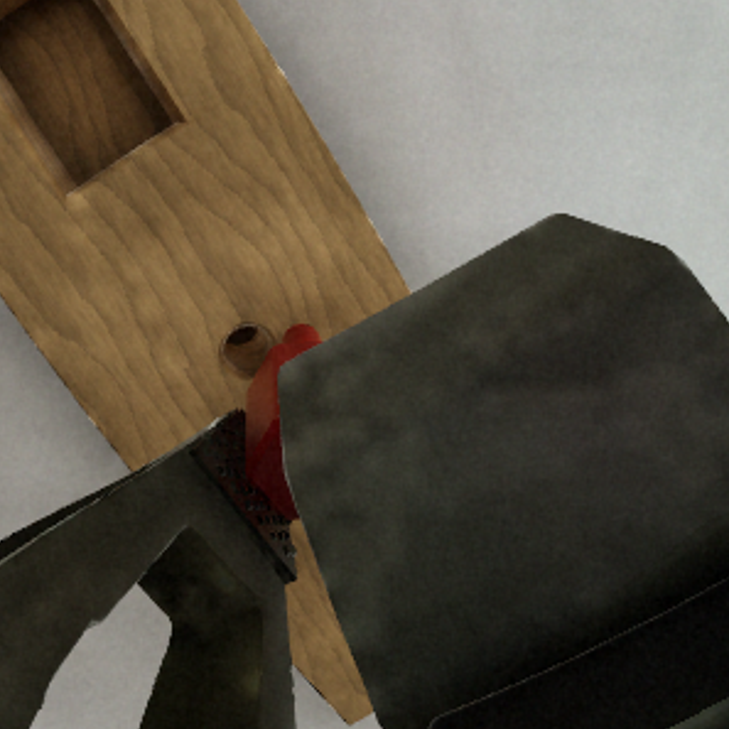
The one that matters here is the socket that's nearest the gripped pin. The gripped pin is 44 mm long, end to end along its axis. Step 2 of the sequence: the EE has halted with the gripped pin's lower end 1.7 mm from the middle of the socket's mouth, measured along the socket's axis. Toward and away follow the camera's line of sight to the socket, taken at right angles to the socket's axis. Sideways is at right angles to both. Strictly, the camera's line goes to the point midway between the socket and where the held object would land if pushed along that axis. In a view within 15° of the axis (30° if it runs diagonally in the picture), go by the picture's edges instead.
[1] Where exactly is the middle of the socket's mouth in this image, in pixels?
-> (248, 351)
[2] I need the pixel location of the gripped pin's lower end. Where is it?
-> (299, 330)
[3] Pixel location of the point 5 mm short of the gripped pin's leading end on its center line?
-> (301, 342)
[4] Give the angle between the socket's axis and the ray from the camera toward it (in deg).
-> 16
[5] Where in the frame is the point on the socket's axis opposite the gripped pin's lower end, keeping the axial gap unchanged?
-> (249, 354)
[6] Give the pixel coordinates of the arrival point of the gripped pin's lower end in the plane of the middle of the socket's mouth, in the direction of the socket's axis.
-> (298, 328)
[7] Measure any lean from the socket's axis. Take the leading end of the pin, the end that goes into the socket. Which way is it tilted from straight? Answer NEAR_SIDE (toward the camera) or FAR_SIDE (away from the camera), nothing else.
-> NEAR_SIDE
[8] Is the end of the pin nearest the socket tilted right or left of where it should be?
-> right
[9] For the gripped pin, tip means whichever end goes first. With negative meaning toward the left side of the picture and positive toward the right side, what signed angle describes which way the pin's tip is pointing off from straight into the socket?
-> +11°
